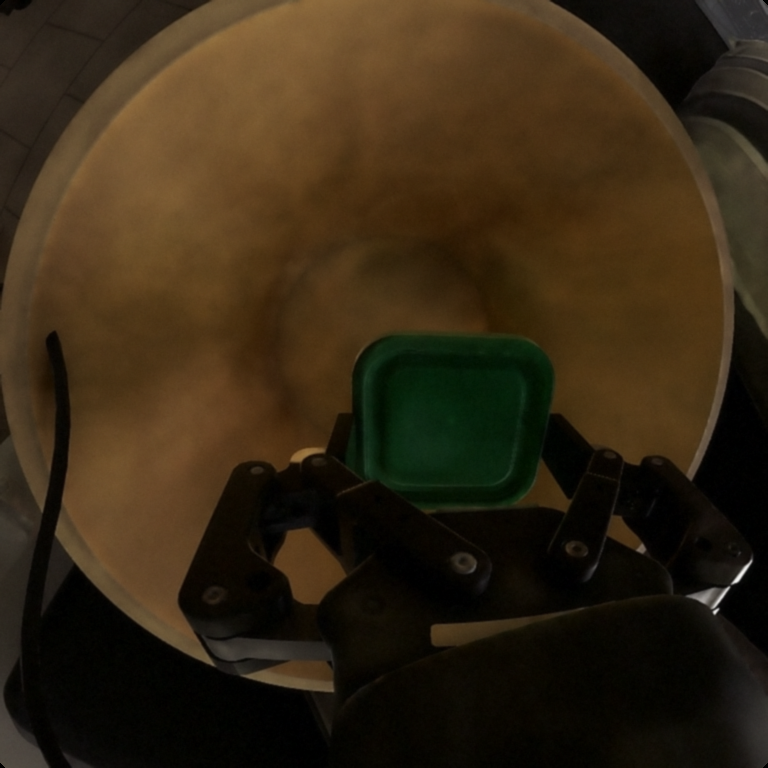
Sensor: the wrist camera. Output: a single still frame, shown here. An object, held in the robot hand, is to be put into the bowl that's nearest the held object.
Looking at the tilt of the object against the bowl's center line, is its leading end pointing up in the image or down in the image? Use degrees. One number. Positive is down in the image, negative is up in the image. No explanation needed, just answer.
-2.4
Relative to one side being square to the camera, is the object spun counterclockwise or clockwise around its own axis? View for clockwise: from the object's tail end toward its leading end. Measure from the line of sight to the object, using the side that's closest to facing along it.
clockwise
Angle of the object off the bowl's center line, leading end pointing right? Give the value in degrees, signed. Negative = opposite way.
12.9
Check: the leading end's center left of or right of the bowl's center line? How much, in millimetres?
6 mm right
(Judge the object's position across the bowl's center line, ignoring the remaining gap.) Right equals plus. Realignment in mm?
-6 mm
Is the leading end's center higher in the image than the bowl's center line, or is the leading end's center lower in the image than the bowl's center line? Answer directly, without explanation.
lower
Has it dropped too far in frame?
Yes
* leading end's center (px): (450,424)
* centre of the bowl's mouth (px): (432,389)
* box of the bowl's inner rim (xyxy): [162, 118, 629, 582]
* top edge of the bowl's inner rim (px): (434,118)
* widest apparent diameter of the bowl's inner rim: 478 px
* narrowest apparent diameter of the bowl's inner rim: 453 px
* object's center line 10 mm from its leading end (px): (453,434)
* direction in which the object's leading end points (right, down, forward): [0.06, -0.33, 0.94]
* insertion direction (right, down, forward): [-0.17, -0.29, 0.94]
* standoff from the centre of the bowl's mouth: 11 mm
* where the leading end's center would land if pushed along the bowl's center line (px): (442,415)
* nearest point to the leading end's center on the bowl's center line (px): (440,397)
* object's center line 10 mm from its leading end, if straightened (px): (458,433)
